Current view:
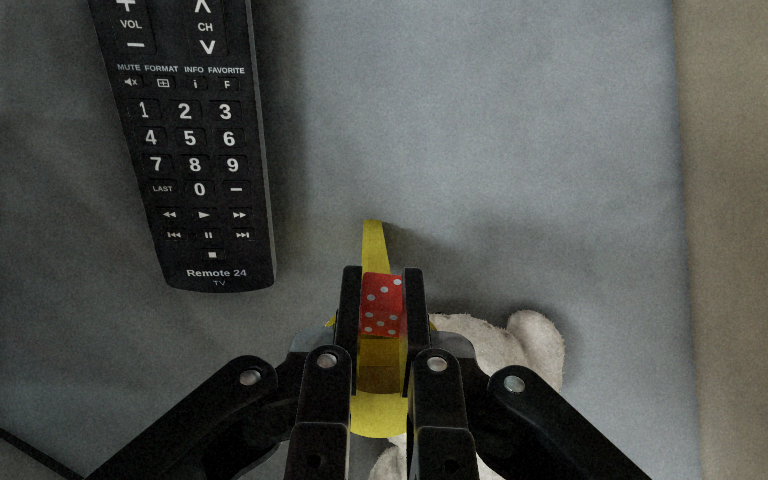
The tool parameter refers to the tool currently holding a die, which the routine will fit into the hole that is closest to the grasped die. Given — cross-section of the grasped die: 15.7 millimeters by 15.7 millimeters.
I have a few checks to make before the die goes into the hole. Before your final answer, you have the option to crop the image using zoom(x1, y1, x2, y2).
zoom(290, 230, 440, 380)
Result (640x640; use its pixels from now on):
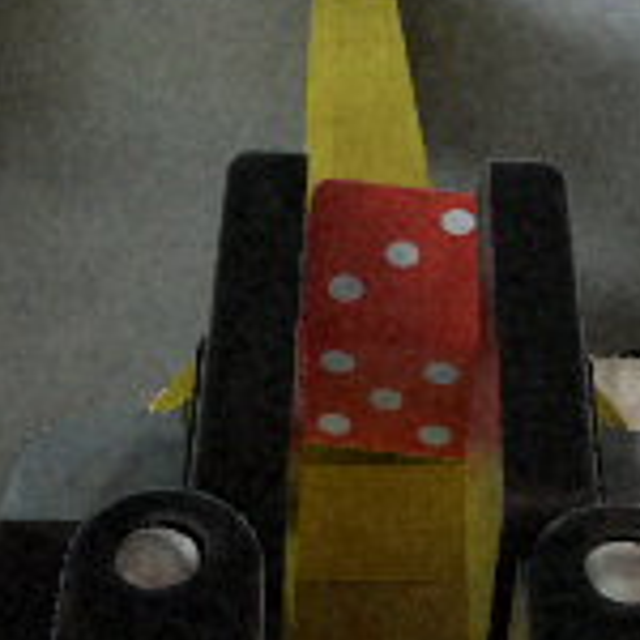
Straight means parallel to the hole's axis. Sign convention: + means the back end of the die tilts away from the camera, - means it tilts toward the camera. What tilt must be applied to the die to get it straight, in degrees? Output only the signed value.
+8
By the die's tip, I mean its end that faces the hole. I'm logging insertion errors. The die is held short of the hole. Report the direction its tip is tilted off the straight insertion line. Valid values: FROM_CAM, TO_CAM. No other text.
FROM_CAM
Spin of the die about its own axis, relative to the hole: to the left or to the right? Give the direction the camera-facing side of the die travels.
left
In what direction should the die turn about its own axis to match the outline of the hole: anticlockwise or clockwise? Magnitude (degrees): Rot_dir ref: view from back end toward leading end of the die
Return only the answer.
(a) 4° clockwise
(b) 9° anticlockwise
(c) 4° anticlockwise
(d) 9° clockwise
b
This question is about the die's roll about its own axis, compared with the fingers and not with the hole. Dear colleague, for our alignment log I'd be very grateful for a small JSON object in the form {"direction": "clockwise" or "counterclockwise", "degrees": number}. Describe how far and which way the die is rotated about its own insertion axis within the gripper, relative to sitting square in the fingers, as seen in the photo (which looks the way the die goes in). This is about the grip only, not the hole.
{"direction": "clockwise", "degrees": 5}
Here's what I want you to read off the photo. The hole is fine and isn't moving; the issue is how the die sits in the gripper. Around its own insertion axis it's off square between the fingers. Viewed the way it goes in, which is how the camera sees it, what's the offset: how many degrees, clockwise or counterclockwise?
5 degrees clockwise
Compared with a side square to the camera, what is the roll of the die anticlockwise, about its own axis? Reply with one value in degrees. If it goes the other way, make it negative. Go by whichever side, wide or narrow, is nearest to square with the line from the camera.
-3
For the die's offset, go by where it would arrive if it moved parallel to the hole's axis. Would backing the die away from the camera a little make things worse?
Yes
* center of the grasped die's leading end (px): (393, 379)
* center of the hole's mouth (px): (388, 480)
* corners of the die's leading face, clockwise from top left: (311, 294), (495, 315), (481, 470), (284, 447)
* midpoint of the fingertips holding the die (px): (392, 251)
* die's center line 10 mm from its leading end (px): (399, 301)
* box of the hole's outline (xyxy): [264, 390, 524, 581]
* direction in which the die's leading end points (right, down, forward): [-0.05, 0.72, 0.69]
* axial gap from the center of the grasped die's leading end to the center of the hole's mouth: 9 mm
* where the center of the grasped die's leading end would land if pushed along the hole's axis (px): (387, 459)
